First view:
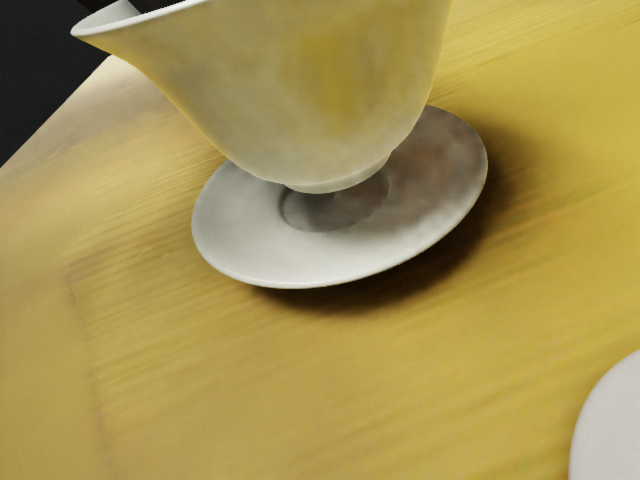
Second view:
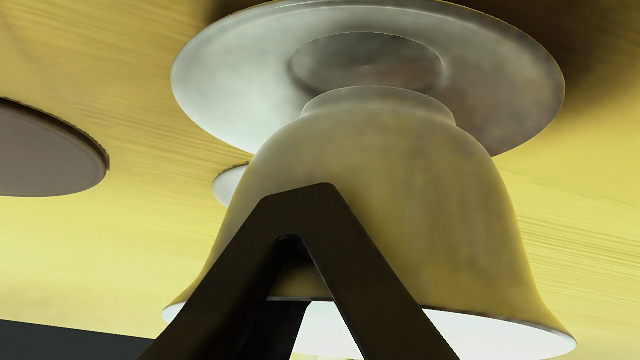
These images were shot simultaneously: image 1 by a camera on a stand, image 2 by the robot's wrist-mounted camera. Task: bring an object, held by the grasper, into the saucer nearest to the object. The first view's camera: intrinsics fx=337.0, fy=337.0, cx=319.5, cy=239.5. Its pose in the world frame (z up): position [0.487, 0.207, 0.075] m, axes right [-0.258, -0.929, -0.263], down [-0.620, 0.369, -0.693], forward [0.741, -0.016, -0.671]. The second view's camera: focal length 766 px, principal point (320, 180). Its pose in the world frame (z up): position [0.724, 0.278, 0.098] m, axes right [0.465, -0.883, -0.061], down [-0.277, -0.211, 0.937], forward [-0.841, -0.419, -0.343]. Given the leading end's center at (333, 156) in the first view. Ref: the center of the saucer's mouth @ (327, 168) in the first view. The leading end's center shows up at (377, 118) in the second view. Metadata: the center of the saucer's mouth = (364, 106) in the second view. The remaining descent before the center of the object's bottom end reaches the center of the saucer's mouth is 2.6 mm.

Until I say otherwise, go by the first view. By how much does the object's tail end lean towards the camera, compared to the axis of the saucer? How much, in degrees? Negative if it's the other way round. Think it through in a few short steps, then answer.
If it were straight, the object would be seen about 60° from end-on
It's seen about 59° from end-on
Its tail end leans 60 - 59 = 1° towards the camera, so its leading end points away from the camera
Answer: +1
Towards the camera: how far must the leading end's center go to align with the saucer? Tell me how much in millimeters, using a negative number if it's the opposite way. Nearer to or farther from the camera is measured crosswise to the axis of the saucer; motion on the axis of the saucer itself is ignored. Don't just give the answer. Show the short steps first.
The first view: leading end at (333, 156), saucer at (327, 168)
The second view: leading end at (377, 118), saucer at (364, 106)
Let g be the gap along the axis, d the offset away from the first view's camera, and s the offset to the right in the first view
s ≈ 3.0 mm
In the first view it looks 3.0 mm out along the axis: 0.85 g + 0.52 d - 0.01 s = 3.0
In the second view it looks 2.7 mm out along the axis: 0.9 g - 0.34 d + 0.27 s = 2.7
Solving: g = 2.7 mm, d = 1.5 mm
Answer: +1.5
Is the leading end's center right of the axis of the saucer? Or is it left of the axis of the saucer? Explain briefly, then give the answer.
Leading end at (333, 156), saucer at (327, 168)
Gap along the axis ≈ 2.6 mm
Pushed straight in, it lands at (335, 163)
Its miss has a component of 9.3 px right
Scale that way ≈ 3.15 px/mm
Offset = 9.3 / 3.15 = 3.0 mm
Answer: Right
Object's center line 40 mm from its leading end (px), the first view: (292, 11)
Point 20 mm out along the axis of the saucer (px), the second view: (360, 185)
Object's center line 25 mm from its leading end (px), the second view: (371, 218)
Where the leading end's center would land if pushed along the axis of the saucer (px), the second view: (377, 108)
